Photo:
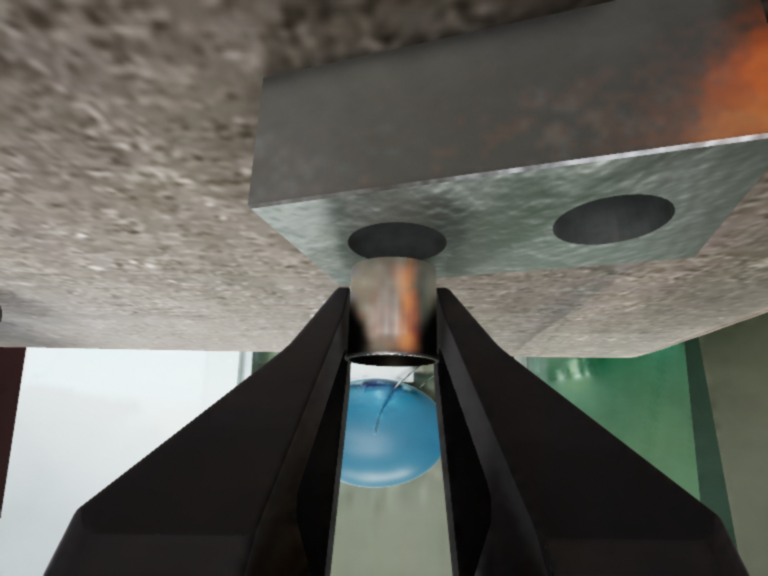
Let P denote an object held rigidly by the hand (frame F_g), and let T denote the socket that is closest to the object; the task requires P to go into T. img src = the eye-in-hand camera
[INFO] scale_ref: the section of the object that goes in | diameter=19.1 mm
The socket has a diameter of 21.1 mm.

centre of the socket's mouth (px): [397, 244]
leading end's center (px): [393, 270]
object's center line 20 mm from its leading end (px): [392, 359]
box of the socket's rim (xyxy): [348, 222, 446, 262]
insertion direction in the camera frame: [0.02, -0.95, 0.32]
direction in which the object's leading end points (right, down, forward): [0.03, -0.96, 0.27]
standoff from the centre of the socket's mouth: 3.3 mm
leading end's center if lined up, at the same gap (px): [396, 258]
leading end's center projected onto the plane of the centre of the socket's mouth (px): [394, 256]
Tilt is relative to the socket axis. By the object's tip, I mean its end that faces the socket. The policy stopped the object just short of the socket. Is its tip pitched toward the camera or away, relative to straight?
Its tip is pitched toward the camera.
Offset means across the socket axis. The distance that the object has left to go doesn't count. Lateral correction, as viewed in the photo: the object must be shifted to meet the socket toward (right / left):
Right
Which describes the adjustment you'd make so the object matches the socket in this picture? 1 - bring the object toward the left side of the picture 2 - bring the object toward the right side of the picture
2
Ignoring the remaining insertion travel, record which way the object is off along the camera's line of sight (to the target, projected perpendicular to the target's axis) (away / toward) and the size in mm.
Away, 7.1 mm
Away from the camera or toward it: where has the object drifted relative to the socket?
Away from it
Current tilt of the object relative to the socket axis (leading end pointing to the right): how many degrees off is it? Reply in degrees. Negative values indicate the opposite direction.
0
